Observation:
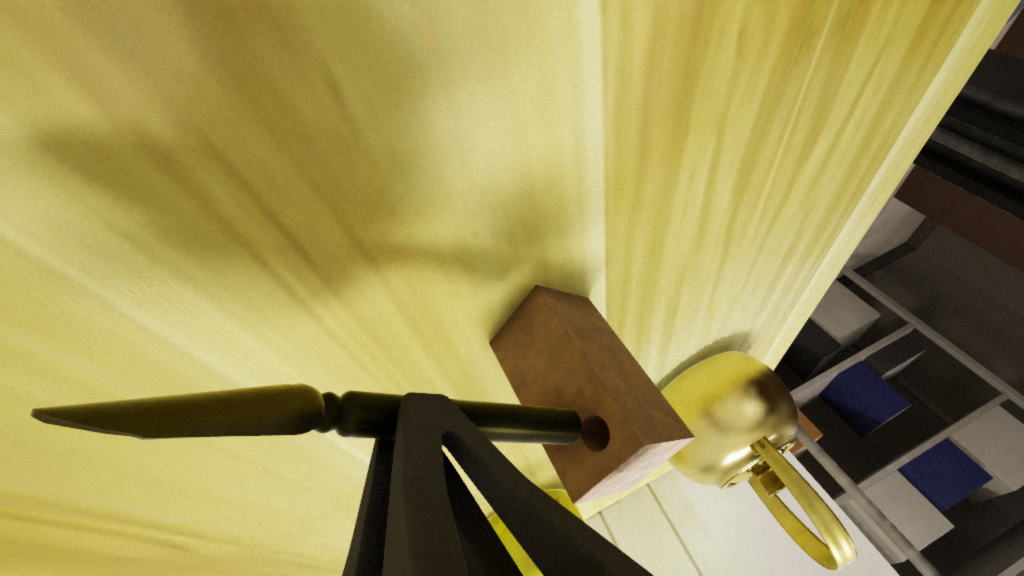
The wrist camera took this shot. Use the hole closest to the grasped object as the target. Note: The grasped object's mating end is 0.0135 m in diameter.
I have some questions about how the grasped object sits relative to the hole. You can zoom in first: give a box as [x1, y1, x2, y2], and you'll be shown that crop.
[460, 320, 640, 500]
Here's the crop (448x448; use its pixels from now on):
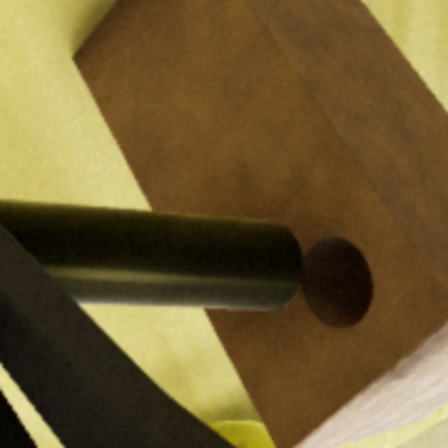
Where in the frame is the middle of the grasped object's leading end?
(271, 264)
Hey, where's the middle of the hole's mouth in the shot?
(335, 282)
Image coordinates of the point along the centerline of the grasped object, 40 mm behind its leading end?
(84, 259)
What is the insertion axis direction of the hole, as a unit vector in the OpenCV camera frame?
[0.71, 0.16, 0.68]
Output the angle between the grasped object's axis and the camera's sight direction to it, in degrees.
39°
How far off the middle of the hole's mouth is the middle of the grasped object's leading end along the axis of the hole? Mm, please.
11.3 mm
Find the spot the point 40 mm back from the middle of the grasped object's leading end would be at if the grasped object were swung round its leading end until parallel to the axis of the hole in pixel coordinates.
(85, 280)
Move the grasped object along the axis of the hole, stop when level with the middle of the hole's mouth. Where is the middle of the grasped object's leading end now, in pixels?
(314, 261)
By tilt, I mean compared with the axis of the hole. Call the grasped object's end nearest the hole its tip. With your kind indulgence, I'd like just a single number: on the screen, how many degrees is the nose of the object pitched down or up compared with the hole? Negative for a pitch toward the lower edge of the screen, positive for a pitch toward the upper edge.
-4°
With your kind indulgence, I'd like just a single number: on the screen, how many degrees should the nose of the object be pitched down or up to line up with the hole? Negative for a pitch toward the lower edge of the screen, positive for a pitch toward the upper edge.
+4°
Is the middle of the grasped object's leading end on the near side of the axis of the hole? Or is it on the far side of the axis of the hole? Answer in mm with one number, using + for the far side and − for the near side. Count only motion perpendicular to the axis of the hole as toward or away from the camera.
3.7
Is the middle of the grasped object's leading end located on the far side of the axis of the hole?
Yes
